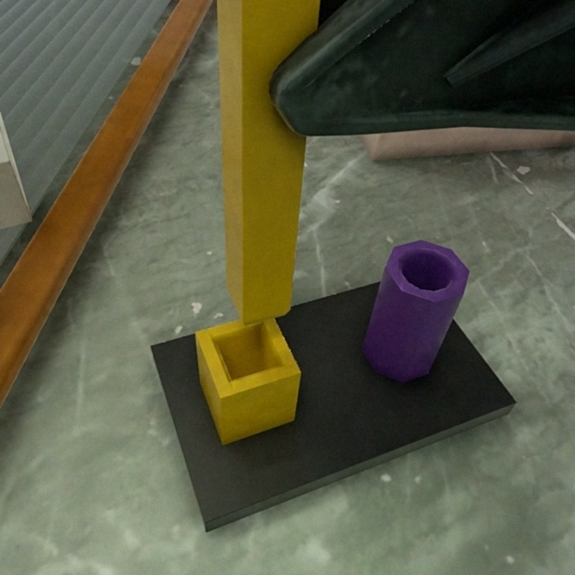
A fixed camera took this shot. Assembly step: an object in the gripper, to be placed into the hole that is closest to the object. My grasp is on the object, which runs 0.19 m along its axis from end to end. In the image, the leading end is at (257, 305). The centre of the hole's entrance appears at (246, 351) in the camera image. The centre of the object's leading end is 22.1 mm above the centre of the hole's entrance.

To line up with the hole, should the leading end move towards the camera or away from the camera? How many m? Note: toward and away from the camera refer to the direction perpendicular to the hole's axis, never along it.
0.000 m

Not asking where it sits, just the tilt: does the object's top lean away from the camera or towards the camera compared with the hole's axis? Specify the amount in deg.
0.4° away

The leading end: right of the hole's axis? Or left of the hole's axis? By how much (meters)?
0.003 m right

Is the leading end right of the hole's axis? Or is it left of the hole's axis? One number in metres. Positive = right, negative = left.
0.003

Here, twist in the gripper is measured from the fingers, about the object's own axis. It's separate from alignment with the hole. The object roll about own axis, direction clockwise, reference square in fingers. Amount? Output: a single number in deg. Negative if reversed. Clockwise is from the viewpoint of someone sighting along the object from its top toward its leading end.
-0.5

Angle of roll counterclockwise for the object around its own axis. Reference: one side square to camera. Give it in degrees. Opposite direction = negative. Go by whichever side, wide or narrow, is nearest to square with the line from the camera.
21.8

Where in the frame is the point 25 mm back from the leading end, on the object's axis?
(259, 240)

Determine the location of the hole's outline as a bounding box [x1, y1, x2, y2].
[212, 324, 282, 381]

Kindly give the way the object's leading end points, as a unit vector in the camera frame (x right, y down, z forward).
[-0.06, 0.67, 0.74]

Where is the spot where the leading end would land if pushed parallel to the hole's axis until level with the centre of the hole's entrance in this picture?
(256, 350)

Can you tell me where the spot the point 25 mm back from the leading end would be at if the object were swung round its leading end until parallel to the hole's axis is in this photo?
(259, 241)

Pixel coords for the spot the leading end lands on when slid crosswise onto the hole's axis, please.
(247, 306)
